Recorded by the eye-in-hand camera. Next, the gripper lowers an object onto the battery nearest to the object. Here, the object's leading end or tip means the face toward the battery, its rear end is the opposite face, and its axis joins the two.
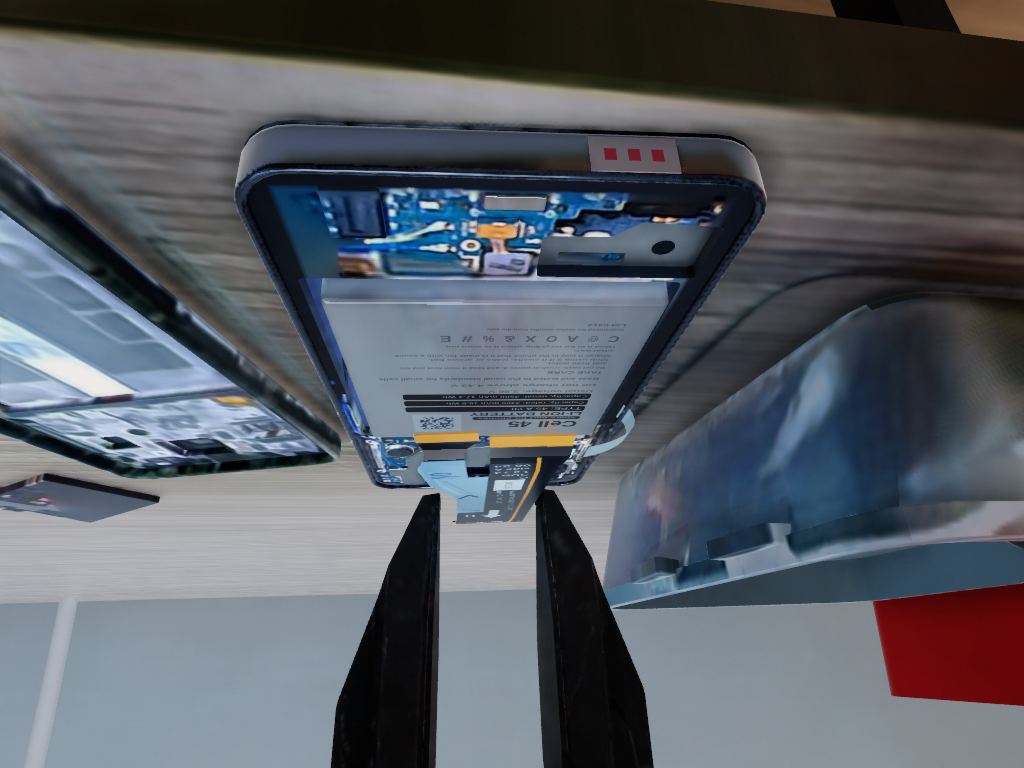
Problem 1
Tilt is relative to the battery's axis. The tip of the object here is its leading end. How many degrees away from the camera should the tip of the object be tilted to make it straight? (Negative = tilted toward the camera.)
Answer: 3°
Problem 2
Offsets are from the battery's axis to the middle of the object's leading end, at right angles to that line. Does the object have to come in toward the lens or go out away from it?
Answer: in
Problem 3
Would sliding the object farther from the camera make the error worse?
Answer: Yes
